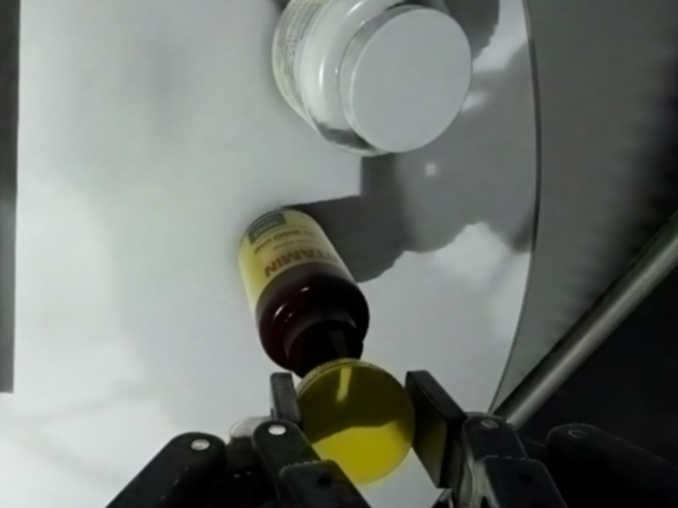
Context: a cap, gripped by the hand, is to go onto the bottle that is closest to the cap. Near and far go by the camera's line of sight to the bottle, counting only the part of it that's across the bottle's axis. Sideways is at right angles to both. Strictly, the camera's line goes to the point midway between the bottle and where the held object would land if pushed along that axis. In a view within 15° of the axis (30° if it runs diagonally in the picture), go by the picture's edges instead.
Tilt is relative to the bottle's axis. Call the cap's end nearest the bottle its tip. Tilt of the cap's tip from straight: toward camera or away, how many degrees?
Away, 27.5°
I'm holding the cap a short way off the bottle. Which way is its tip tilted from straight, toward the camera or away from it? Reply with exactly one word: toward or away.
away
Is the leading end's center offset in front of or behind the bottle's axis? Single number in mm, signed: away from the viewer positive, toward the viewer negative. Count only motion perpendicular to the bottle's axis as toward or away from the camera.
-8.0
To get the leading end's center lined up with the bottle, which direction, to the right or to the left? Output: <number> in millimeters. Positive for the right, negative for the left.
2.6
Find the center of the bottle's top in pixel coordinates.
[326, 352]
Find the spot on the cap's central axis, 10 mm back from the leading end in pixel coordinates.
[351, 423]
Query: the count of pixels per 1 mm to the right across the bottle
2.4
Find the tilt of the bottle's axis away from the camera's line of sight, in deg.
37.1
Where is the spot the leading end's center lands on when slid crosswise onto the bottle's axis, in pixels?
[359, 428]
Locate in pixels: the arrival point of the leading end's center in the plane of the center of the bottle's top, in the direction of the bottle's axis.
[314, 341]
